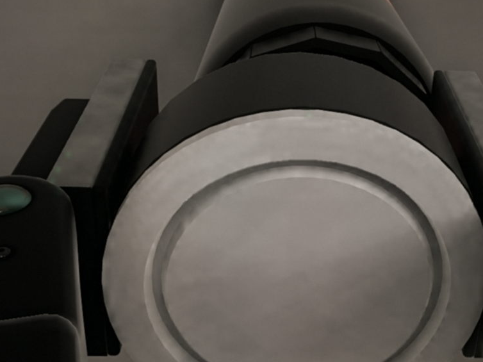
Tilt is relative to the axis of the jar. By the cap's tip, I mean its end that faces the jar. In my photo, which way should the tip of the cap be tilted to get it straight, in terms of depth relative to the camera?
Away from the camera
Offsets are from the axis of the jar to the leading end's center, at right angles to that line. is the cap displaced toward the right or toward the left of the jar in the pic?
toward the left
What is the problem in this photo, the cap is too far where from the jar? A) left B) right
A
